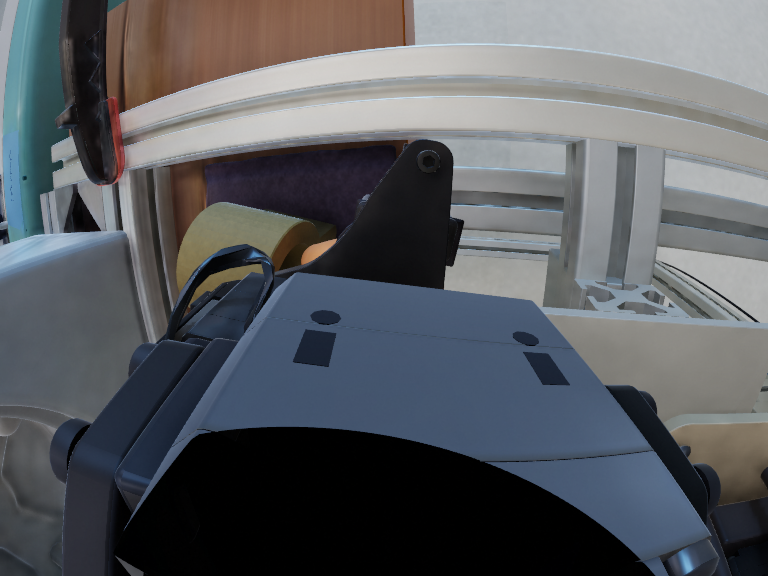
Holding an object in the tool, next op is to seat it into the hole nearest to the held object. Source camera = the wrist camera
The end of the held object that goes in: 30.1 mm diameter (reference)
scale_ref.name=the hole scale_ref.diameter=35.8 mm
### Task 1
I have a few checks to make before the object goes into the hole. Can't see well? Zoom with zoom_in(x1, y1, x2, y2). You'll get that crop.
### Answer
zoom_in(180, 120, 410, 350)
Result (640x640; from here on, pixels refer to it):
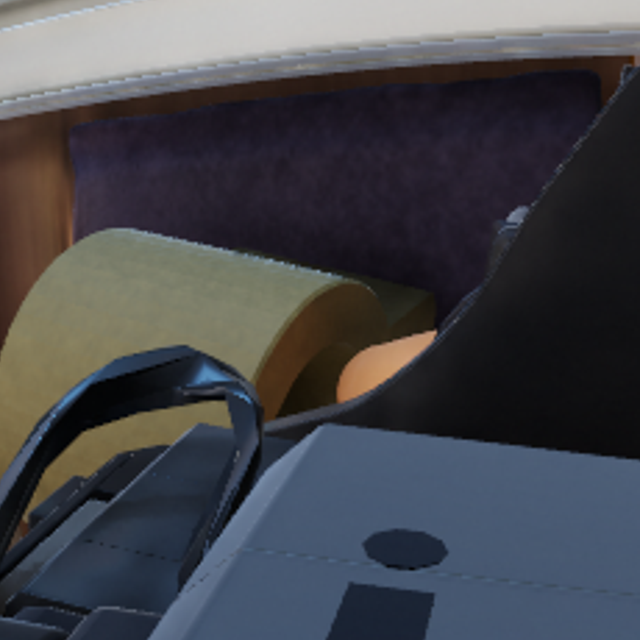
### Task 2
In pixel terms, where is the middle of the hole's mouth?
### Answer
(317, 452)
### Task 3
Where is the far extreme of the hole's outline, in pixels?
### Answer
(358, 460)
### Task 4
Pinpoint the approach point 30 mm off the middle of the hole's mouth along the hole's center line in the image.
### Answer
(491, 505)
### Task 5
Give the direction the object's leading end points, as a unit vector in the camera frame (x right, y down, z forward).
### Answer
[-0.93, -0.24, 0.29]
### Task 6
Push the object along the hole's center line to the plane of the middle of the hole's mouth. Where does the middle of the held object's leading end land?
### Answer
(317, 376)
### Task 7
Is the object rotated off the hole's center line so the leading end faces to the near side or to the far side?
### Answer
far side
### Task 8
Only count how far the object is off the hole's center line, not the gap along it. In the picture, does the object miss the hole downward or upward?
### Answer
It misses upward in the picture.
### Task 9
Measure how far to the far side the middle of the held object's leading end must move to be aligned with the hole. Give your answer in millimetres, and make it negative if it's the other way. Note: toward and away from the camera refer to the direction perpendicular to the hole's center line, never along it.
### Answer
8
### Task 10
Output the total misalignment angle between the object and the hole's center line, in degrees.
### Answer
6 degrees
